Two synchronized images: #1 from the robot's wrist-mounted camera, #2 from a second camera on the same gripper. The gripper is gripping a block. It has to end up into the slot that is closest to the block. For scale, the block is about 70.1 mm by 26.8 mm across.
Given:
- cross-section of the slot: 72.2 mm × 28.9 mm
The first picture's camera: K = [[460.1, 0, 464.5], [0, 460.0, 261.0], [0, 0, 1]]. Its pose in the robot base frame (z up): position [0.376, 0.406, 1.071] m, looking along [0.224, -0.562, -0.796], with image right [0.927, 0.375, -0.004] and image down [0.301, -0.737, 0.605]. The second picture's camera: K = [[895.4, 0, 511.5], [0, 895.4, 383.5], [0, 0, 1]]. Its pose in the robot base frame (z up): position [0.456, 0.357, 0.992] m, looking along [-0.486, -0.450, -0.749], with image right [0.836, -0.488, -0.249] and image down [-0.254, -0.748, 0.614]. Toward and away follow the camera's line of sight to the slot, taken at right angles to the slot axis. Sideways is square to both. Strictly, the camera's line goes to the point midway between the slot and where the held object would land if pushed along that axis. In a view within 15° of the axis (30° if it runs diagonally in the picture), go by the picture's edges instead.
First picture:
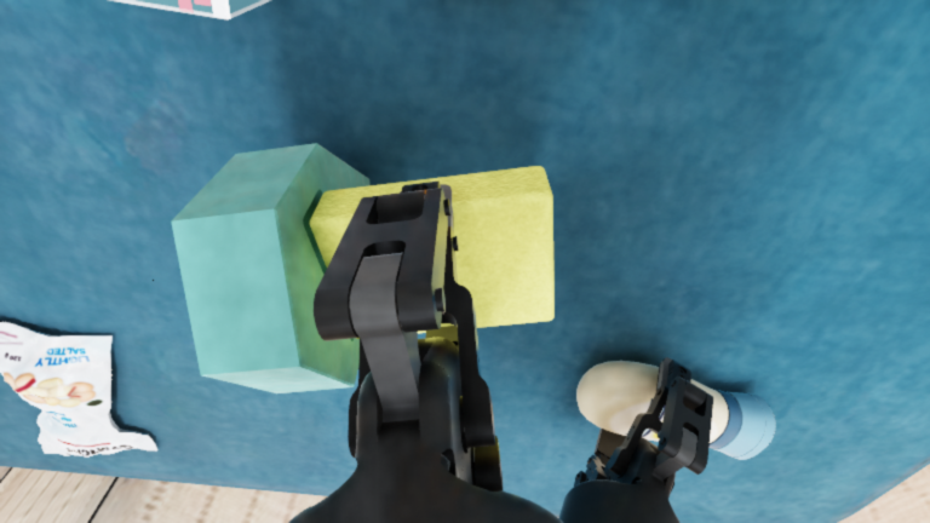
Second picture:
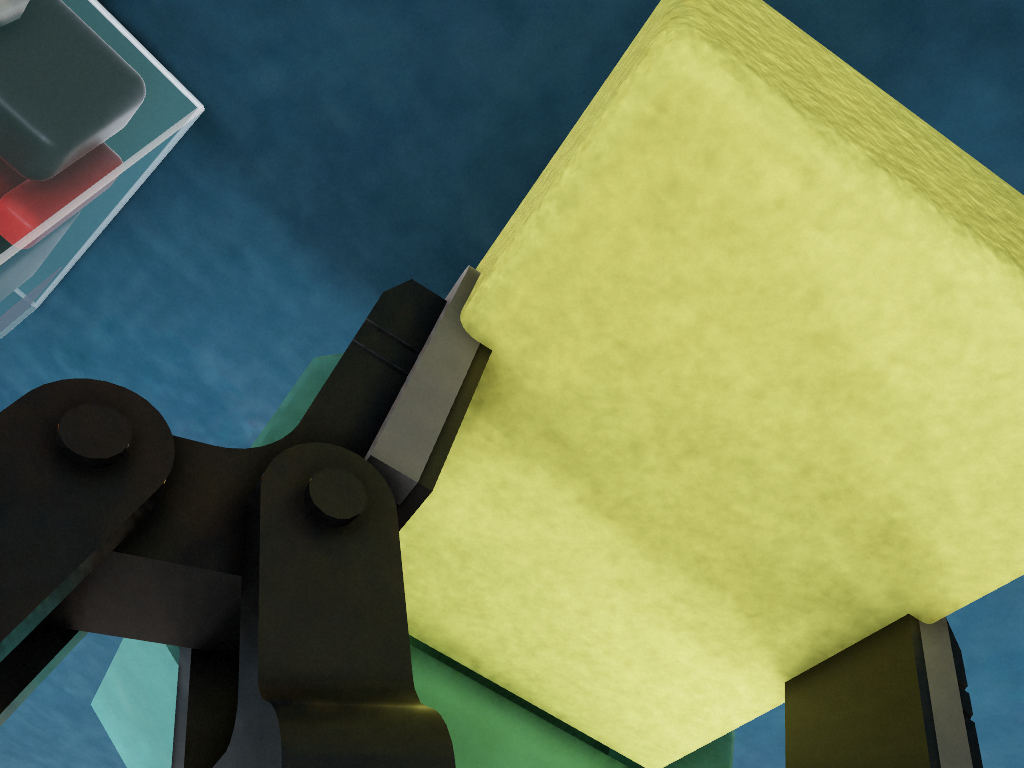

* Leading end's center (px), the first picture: x=338, y=269
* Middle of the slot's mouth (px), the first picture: x=337, y=269
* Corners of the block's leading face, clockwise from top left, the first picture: x=322, y=190, x=362, y=304, x=353, y=340, x=306, y=221
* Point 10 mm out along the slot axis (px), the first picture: x=357, y=266
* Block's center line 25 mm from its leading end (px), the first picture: x=391, y=263
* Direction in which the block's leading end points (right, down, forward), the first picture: [-0.99, 0.10, 0.07]
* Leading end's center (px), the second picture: x=496, y=612
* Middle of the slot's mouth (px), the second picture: x=500, y=610
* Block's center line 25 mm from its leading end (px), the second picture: x=575, y=541
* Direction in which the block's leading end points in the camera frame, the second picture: [-0.49, 0.59, 0.64]
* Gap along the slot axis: 1.6 mm
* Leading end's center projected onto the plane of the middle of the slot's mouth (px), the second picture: x=491, y=616
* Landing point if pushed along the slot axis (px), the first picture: x=335, y=269
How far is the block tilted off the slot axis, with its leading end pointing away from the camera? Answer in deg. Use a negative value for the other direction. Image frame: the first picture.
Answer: -1
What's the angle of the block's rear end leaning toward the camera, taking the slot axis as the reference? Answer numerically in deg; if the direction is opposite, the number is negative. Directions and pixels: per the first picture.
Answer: -1
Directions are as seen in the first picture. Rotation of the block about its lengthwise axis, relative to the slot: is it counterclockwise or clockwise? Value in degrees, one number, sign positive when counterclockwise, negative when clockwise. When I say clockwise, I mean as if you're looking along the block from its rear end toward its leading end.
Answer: 0
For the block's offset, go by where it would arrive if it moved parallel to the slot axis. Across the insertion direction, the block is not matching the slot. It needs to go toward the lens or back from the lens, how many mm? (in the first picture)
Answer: Back from the lens, 2.3 mm.
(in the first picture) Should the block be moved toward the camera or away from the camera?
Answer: away from the camera
